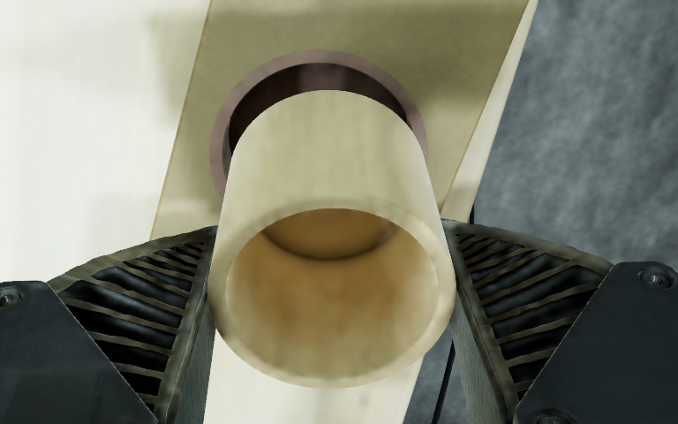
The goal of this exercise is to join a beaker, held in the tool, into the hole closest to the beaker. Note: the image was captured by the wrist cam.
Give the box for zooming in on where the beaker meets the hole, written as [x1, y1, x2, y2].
[140, 10, 550, 420]
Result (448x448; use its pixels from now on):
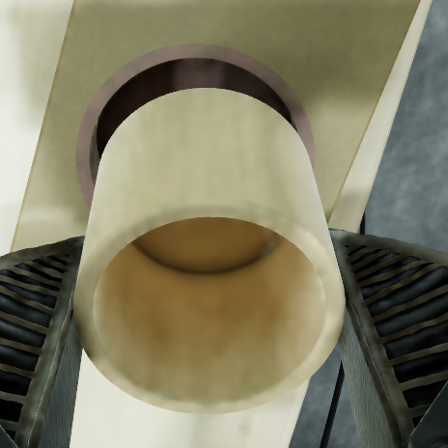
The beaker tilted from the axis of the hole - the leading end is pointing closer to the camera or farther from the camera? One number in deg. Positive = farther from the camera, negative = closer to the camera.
-8
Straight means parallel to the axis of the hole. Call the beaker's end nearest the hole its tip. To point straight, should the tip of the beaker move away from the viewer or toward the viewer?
away
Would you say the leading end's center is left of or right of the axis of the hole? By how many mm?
2.3 mm right
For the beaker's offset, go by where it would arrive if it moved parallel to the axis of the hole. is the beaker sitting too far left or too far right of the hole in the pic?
too far right
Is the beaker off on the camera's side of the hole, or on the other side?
the other side
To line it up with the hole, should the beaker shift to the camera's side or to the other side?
the camera's side
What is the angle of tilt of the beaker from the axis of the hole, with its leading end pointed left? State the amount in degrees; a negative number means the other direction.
-1
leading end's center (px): (205, 186)
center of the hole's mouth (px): (195, 163)
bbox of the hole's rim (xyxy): [89, 58, 300, 257]
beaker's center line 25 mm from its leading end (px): (207, 236)
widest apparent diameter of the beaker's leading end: 214 px
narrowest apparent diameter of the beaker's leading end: 186 px
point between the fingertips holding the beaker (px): (206, 228)
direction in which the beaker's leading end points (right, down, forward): [-0.03, -0.53, 0.85]
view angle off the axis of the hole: 20°
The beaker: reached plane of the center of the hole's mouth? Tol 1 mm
no
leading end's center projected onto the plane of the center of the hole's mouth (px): (204, 175)
